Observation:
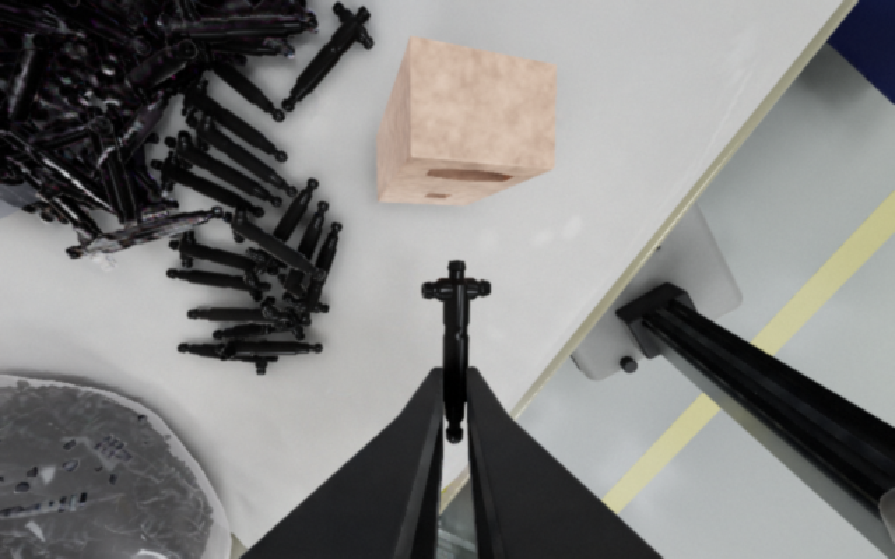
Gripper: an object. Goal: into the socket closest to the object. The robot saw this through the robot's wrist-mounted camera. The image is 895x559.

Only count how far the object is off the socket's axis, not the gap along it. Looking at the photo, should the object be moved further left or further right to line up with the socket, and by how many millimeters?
Further right, 4 mm
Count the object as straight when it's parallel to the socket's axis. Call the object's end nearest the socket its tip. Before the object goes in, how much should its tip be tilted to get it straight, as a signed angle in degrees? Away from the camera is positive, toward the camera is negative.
+4.1°
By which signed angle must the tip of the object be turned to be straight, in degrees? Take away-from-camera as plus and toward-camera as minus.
+4.1°
